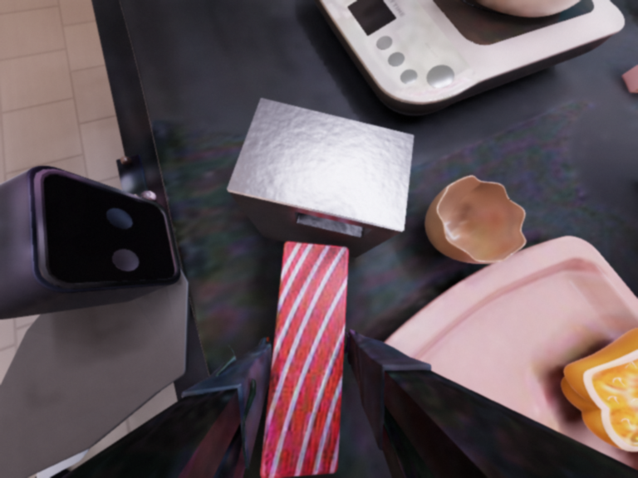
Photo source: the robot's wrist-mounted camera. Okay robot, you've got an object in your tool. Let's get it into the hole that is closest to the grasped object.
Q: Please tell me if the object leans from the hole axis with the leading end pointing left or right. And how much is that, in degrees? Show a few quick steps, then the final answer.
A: Leading end at (315, 245)
50 mm back along its center line: (305, 382)
If it were straight, that would be at (284, 386)
The difference has a component of 19.7 px right
At about 2.87 px/mm, that's 19.7 / 2.87 = 6.9 mm
Its rear end leans asin(6.9 / 50) = 8° that way, so its leading end points left
=> Left, 8 deg

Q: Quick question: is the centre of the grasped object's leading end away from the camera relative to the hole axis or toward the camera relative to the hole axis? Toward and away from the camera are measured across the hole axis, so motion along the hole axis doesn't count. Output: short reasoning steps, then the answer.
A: Leading end at (315, 245), hole at (331, 225)
Gap along the axis ≈ 5.2 mm
Pushed straight in, it lands at (318, 233)
Its miss has a component of 10.0 px away from the camera
Scale that way ≈ 0.8 px/mm
Offset = 10.0 / 0.8 = 12.5 mm
=> Away

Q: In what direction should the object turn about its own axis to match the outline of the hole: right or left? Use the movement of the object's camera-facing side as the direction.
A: Left

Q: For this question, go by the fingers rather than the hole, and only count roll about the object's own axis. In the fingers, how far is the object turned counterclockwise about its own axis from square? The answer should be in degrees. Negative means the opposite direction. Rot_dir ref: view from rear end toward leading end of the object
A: -6

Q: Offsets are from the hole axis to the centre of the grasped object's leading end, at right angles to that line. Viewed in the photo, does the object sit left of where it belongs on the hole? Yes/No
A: Yes

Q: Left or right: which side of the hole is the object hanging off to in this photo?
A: left

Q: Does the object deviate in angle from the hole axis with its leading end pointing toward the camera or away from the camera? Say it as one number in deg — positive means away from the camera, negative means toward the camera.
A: -5

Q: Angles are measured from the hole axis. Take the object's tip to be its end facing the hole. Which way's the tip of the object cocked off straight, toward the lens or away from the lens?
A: Toward

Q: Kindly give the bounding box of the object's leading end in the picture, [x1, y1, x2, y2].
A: [284, 240, 349, 249]

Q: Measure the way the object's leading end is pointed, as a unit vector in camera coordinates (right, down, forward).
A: [0.08, -0.98, 0.16]
